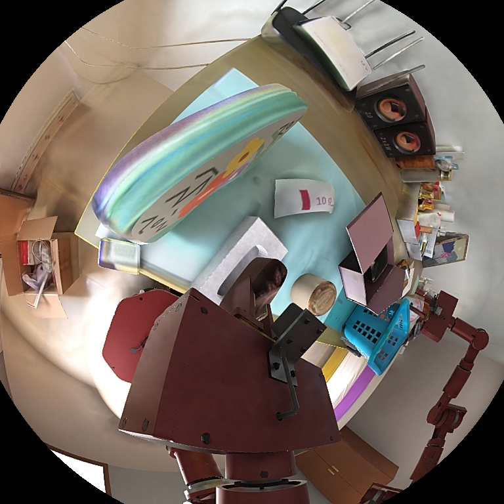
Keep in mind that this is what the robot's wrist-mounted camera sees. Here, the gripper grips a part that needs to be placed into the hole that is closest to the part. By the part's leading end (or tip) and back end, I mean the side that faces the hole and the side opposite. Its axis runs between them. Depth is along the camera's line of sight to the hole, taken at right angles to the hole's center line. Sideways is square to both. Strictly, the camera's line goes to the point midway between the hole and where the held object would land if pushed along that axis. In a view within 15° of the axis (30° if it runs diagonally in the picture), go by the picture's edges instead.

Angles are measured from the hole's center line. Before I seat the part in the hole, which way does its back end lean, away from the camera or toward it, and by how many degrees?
Toward the camera, by 8 degrees.
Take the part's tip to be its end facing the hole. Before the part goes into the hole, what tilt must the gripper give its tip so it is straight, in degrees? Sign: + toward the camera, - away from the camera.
+8°
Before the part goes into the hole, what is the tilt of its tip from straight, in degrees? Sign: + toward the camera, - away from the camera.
-8°
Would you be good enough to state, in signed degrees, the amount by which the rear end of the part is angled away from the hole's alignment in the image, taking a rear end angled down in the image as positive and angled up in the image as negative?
-7°
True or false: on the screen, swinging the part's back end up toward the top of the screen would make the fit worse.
True
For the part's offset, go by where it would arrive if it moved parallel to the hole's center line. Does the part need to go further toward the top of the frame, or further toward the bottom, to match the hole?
Further toward the top
